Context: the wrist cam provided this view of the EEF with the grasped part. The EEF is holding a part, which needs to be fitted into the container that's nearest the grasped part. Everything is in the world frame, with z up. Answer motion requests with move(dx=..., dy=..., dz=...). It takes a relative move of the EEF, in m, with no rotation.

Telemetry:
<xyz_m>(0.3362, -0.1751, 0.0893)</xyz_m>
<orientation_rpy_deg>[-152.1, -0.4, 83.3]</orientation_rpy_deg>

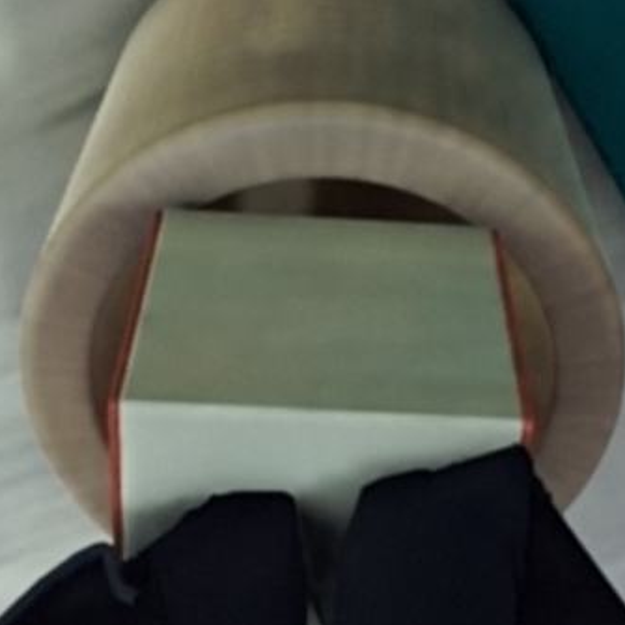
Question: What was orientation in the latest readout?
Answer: [-152.1, -0.4, 83.3]
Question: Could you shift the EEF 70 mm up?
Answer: move(dx=0.0000, dy=0.0000, dz=0.0700)
